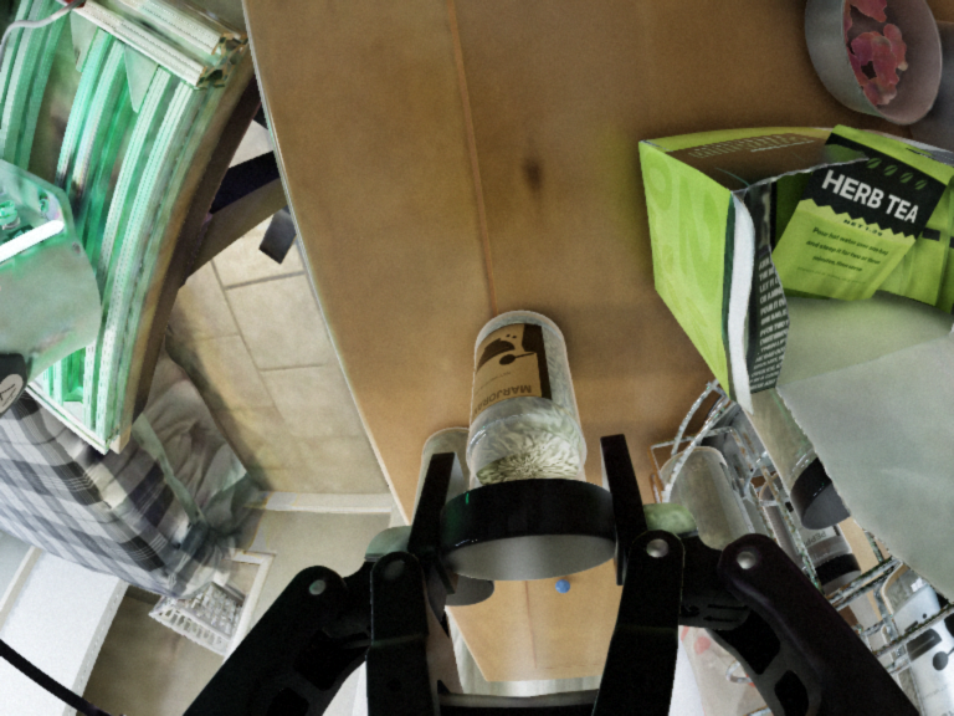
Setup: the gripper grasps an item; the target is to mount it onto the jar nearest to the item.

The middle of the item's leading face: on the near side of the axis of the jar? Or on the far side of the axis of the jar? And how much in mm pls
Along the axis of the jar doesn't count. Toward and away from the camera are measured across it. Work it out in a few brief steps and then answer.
Leading end at x=528, y=514, jar at x=526, y=468
Gap along the axis ≈ 37.7 mm
Pushed straight on, it lands at x=523, y=416
Its miss has a component of 52.4 px to the near side
Scale that way ≈ 2.07 px/mm
Offset = 52.4 / 2.07 = 25.3 mm
Answer: Near side, 25.3 mm

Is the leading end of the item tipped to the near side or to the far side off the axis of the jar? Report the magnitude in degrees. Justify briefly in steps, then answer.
If it were straight, the item would be seen about 55° from end-on
It's seen about 69° from end-on
Its back end leans 69 - 55 = 14° to the far side, so its leading end points to the near side
Answer: Near side, 14 degrees

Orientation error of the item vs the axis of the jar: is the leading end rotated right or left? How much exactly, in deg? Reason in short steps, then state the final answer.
Leading end at x=528, y=514
10 mm back along its center line: x=530, y=551
If it were straight, that would be at x=529, y=548
The difference has a component of 1.1 px right
At about 4.12 px/mm, that's 1.1 / 4.12 = 0.3 mm
Its back end leans asin(0.3 / 10) = 2° that way, so its leading end points left
Answer: Left, 2 degrees

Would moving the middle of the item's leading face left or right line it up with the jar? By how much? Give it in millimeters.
Right, 0.3 mm
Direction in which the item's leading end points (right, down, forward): [-0.01, -0.75, 0.66]
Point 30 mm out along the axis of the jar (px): x=530, y=540
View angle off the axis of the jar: 49 degrees
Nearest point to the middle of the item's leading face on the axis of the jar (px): x=530, y=561
